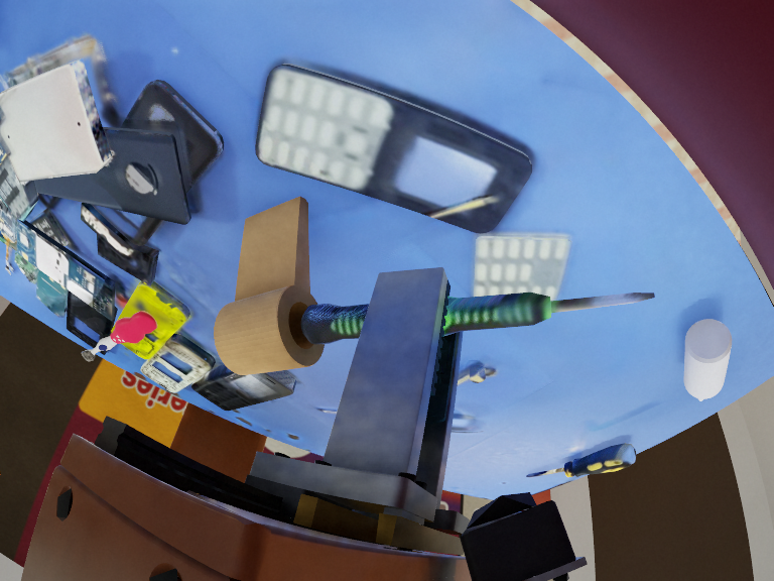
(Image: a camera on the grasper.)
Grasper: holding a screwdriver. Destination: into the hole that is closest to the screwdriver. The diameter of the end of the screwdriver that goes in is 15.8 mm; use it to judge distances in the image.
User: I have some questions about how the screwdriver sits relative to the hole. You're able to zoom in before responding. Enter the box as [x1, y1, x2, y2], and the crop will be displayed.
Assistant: [260, 260, 370, 370]
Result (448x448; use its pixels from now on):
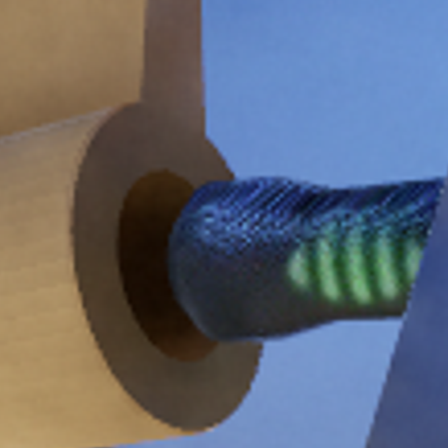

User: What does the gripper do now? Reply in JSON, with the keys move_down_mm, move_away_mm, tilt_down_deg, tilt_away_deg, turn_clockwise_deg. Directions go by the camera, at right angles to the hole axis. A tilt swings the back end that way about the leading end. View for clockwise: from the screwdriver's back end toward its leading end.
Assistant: {"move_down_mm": -0.2, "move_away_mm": -0.5, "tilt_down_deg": -7, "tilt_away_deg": 0, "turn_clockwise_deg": 0}
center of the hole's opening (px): (176, 265)
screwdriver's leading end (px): (197, 263)
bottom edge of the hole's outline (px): (197, 361)
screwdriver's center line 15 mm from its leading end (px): (330, 254)
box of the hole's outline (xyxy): [117, 170, 231, 362]
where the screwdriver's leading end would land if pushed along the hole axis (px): (179, 266)
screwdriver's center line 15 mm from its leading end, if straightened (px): (327, 236)
